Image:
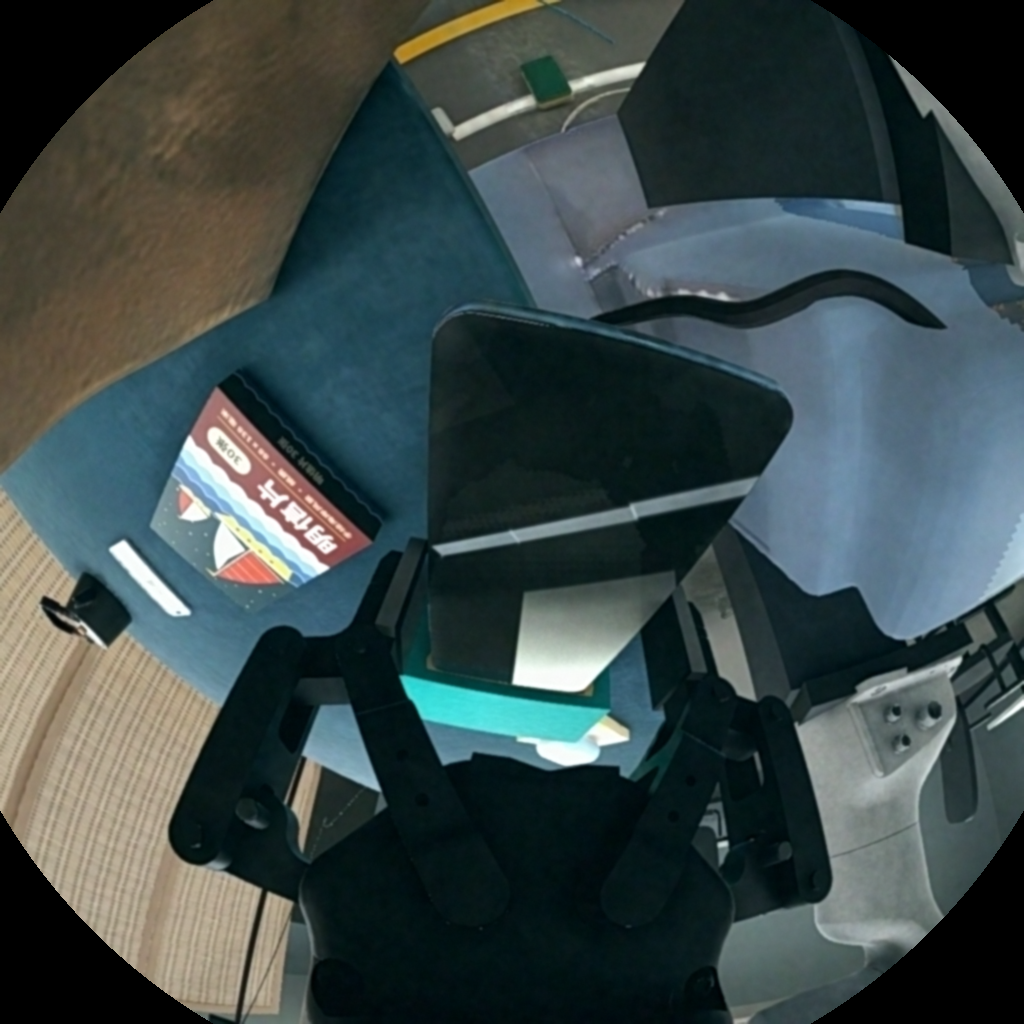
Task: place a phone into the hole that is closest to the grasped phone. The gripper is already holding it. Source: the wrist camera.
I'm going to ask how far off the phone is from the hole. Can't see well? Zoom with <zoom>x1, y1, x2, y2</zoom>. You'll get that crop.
<zoom>220, 160, 830, 770</zoom>
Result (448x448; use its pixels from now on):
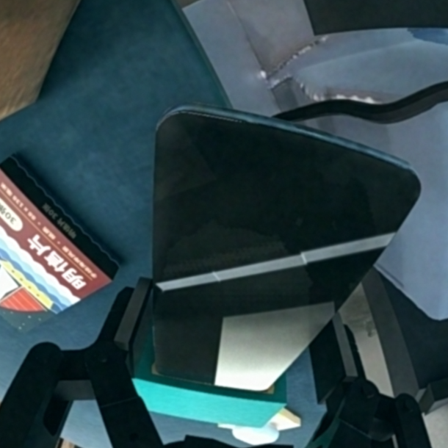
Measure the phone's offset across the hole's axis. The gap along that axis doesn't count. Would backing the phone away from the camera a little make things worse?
No
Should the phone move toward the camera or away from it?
away
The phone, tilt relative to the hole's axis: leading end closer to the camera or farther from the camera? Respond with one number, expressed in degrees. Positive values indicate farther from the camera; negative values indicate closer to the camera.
7
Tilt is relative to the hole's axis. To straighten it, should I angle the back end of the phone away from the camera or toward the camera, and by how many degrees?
Away from the camera, 7 degrees
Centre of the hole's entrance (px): x=214, y=378
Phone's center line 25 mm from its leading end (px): x=217, y=365
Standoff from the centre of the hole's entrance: 0.002 m
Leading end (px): x=211, y=378
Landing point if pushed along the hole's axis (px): x=210, y=380
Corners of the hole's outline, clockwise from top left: x=159, y=361, x=268, y=380, x=268, y=392, x=156, y=373
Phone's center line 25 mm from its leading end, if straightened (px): x=218, y=360
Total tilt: 7°
